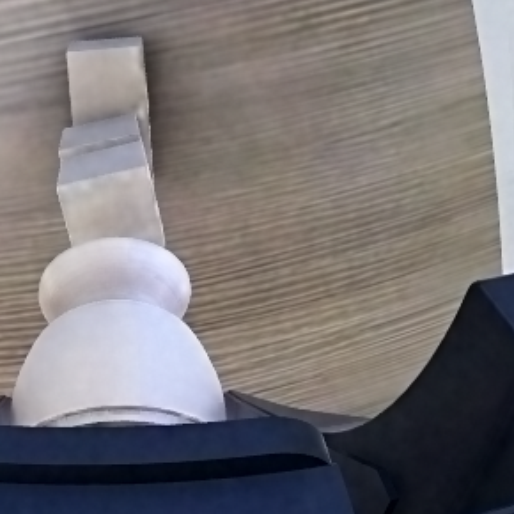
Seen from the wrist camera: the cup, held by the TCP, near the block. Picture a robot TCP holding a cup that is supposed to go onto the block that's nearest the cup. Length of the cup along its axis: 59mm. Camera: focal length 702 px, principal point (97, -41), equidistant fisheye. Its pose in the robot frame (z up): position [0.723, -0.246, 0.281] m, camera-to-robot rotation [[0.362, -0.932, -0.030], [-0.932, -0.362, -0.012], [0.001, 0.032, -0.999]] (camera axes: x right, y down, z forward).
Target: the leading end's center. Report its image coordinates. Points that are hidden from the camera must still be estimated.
(114, 292)
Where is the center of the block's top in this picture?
(111, 219)
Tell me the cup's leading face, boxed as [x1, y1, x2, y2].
[39, 236, 190, 340]
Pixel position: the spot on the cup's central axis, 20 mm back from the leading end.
(116, 345)
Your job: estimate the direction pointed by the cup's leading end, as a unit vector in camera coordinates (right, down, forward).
[0.00, -0.29, 0.96]
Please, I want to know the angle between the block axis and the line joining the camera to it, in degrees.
23
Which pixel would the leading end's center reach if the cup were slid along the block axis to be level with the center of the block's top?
(112, 240)
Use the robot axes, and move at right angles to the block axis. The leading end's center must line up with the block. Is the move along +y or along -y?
+y
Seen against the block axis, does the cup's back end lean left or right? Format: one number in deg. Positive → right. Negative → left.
-1
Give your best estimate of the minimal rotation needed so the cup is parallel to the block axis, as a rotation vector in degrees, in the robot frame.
[-5, 14, 0]
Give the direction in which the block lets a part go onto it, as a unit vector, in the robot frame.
[0.00, 0.00, -1.00]
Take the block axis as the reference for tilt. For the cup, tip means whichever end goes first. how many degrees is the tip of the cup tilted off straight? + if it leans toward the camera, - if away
+15°
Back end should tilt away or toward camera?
toward
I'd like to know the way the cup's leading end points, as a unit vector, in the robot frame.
[0.24, 0.09, -0.97]
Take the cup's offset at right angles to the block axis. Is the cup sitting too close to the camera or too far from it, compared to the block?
Too far
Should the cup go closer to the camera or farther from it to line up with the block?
Closer
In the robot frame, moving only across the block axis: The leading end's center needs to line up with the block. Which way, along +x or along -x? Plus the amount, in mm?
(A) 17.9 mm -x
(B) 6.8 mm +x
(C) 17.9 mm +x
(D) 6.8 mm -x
B
